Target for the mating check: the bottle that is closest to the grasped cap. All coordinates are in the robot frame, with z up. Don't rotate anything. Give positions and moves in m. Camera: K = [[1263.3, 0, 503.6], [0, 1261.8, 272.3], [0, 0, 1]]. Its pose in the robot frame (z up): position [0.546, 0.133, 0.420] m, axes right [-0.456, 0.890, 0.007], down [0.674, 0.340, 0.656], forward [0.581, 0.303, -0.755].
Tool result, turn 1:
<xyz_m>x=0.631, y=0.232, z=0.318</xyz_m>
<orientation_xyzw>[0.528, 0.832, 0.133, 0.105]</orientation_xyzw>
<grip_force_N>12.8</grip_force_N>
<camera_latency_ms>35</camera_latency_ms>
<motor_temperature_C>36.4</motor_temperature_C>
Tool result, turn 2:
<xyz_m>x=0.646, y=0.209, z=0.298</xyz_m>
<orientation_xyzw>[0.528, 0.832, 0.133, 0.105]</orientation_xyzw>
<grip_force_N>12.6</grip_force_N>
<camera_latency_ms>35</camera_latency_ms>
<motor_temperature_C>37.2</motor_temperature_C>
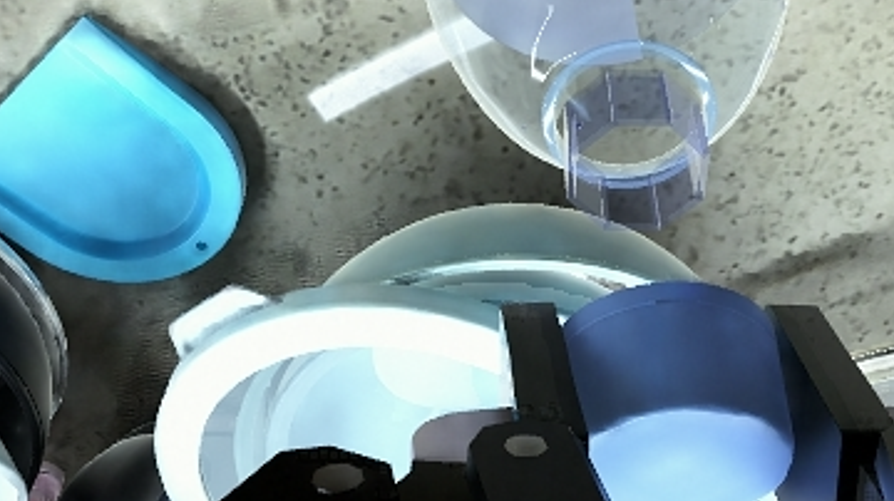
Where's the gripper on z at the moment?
0.298

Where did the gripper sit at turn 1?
x=0.631, y=0.232, z=0.318

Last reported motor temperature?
37.2 C

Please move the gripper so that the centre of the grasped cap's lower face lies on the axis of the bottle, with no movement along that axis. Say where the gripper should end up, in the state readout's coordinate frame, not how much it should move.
x=0.651, y=0.213, z=0.298
